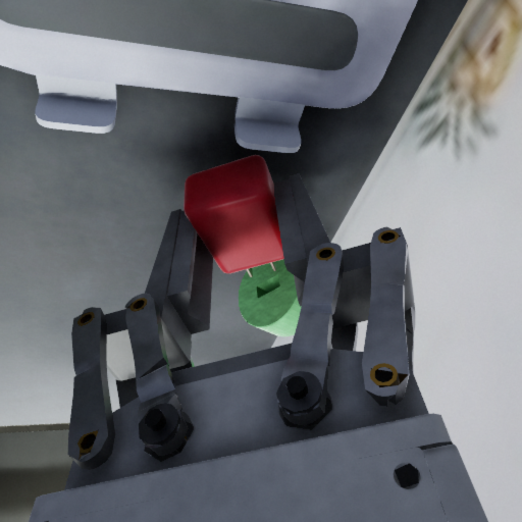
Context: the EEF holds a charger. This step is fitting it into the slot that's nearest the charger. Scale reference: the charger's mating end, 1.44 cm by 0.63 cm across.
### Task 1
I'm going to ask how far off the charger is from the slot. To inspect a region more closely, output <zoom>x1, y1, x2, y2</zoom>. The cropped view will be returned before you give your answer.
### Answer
<zoom>150, 120, 340, 310</zoom>
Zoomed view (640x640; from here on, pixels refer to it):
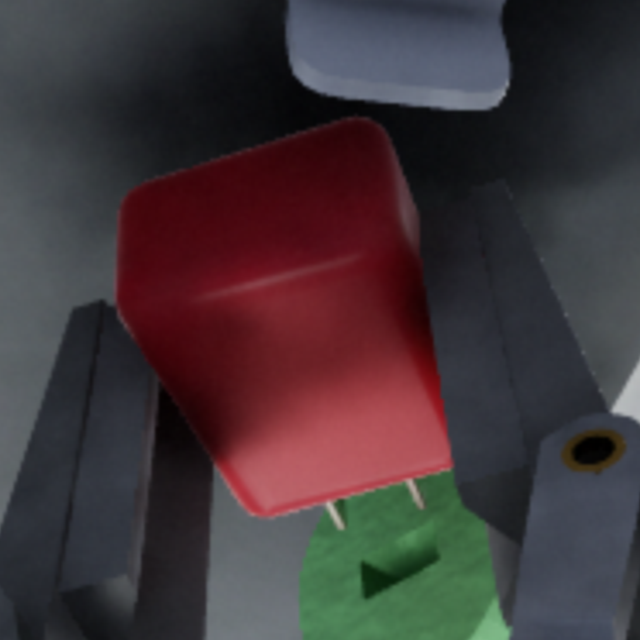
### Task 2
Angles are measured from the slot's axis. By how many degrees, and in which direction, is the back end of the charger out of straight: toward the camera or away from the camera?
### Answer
15°, toward the camera
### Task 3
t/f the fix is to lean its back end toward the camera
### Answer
false
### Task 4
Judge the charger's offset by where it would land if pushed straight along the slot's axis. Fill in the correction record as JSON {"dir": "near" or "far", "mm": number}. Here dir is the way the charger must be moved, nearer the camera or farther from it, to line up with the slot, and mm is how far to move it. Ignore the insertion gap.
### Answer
{"dir": "far", "mm": 2.9}
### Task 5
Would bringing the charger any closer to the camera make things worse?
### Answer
Yes
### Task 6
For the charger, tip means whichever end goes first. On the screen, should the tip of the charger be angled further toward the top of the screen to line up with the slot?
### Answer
Yes
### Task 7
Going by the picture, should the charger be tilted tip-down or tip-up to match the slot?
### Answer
tip-up
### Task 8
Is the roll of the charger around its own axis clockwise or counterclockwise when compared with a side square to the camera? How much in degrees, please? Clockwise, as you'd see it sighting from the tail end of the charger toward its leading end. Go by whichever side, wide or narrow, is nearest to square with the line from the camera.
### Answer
16° clockwise
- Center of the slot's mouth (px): [398, 560]
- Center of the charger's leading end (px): [381, 504]
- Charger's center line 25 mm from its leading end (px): [330, 403]
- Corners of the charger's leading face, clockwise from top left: [335, 499], [424, 476], [429, 509], [338, 532]
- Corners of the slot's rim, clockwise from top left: [359, 559], [433, 519], [439, 561], [363, 601]
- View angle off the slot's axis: 47°
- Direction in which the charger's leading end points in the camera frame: [0.29, 0.57, 0.77]
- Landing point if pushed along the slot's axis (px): [428, 529]
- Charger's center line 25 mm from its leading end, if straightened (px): [264, 441]
